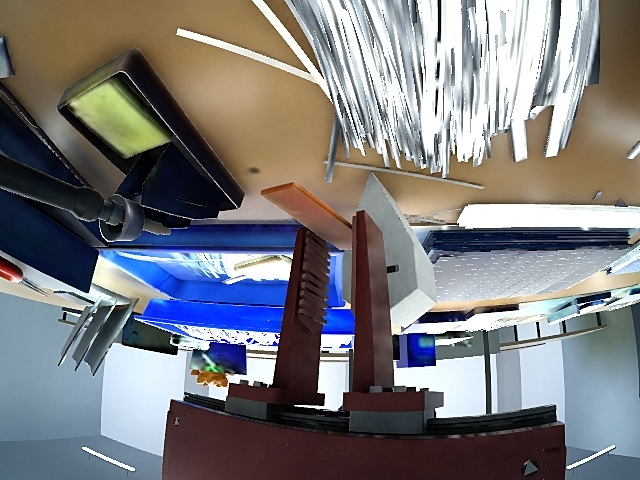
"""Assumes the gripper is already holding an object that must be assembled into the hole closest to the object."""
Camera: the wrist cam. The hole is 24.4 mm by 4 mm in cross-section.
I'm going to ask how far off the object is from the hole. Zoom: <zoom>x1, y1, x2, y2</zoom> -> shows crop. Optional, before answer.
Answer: <zoom>220, 130, 440, 350</zoom>
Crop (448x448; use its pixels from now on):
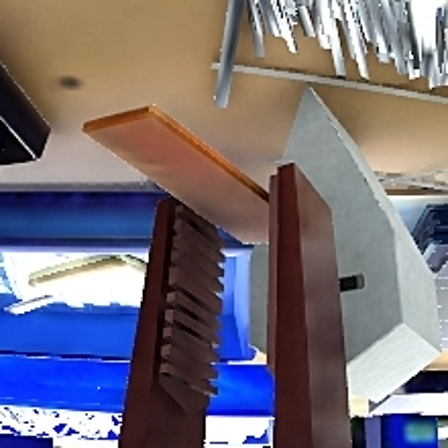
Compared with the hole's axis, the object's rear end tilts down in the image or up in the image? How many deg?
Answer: 0°
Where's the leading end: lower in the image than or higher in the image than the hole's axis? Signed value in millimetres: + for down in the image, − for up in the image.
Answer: -4
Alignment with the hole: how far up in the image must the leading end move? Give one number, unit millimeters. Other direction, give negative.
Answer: -4
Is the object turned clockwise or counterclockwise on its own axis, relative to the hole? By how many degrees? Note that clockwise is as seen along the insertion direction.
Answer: 9° clockwise
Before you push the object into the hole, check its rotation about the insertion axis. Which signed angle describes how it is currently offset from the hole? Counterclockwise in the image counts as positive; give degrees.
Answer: -9°
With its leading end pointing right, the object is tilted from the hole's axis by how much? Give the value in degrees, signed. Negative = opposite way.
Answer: 0
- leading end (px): (281, 238)
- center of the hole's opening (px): (319, 289)
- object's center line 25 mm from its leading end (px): (230, 201)
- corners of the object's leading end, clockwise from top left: (244, 236), (322, 231), (321, 240), (243, 244)
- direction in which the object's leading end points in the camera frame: [0.56, 0.35, 0.75]
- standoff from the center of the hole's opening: 32 mm
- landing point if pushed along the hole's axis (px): (330, 274)
